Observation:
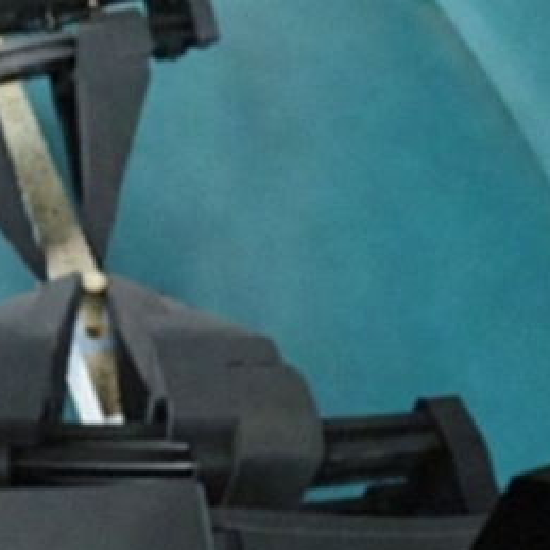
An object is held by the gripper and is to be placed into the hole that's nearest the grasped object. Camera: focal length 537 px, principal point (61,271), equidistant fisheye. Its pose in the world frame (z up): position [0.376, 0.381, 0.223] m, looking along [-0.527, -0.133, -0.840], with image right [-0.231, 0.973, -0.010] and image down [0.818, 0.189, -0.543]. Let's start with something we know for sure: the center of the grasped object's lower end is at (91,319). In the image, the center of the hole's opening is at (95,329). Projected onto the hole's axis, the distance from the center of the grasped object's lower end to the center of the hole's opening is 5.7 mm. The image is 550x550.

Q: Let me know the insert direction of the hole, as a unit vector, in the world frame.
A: [0.00, 0.00, -1.00]
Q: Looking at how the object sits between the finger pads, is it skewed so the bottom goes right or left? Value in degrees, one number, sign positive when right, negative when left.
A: 0
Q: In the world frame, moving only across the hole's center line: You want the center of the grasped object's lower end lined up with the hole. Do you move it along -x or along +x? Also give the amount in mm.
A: 0.5 mm +x
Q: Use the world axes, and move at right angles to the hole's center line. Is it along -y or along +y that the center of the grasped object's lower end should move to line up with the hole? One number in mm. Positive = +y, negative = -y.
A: 1.8
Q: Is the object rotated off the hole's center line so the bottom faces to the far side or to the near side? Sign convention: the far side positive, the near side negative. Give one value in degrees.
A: 1
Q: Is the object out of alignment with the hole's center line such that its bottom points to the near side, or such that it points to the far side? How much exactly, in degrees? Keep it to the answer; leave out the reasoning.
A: 1 deg to the far side
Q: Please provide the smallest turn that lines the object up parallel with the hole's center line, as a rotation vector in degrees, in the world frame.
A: [0, -1, 0]
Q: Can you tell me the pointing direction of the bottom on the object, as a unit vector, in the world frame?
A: [-0.01, -0.01, -1.00]
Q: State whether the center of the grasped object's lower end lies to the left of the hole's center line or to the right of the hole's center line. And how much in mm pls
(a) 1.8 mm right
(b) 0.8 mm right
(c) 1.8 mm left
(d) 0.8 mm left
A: c
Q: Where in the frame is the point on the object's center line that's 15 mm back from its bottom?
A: (93,297)
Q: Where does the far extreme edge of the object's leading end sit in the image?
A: (92,309)
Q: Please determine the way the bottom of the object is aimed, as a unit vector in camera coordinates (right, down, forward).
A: [0.00, 0.53, 0.85]
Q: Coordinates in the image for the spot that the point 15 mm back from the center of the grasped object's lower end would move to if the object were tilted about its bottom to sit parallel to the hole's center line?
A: (93,297)
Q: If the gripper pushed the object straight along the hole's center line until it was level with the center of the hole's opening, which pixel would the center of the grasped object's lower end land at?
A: (90,326)
